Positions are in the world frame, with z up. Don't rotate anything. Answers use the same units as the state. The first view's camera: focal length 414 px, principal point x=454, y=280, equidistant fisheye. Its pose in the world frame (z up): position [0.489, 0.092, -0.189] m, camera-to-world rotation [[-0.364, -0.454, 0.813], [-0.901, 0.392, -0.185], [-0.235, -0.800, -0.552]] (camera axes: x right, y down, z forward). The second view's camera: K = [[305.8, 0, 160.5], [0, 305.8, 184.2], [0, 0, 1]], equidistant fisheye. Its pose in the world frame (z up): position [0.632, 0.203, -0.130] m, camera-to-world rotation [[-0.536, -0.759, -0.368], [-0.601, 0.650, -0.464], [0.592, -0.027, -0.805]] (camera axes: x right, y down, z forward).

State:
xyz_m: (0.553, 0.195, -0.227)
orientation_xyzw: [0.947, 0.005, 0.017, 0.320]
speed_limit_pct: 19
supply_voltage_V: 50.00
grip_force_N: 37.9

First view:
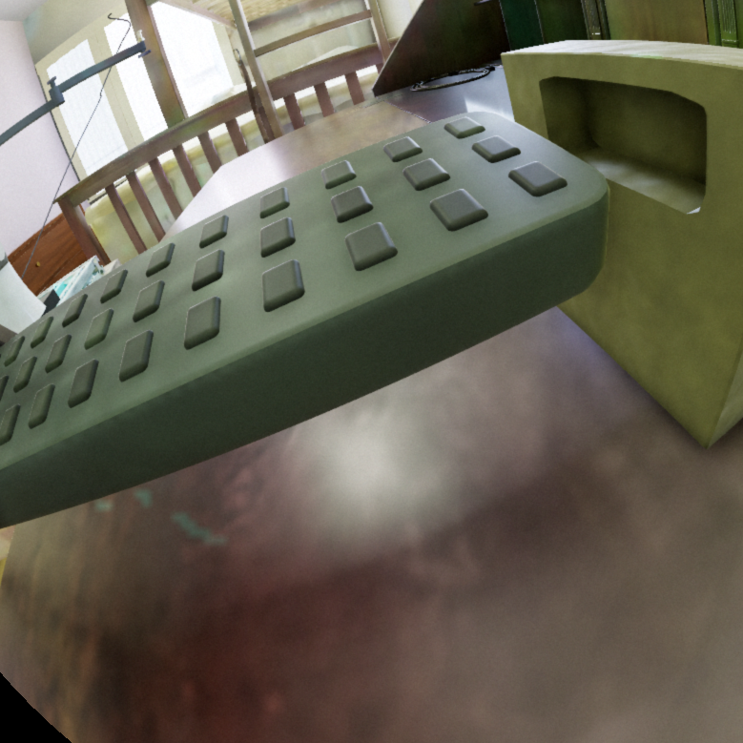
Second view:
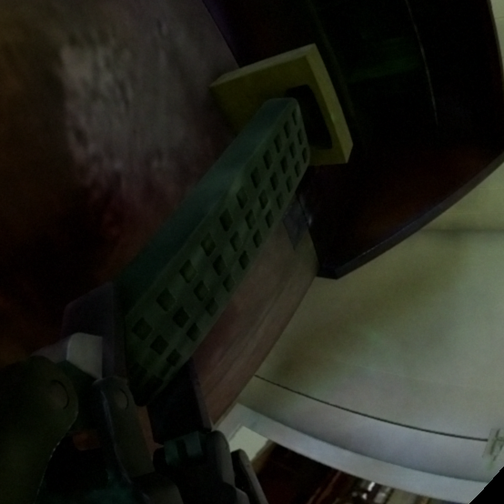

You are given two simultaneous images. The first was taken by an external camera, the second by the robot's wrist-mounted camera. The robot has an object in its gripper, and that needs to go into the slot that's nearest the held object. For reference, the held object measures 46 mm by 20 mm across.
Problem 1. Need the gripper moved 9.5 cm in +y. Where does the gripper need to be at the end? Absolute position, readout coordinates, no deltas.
(0.553, 0.290, -0.227)
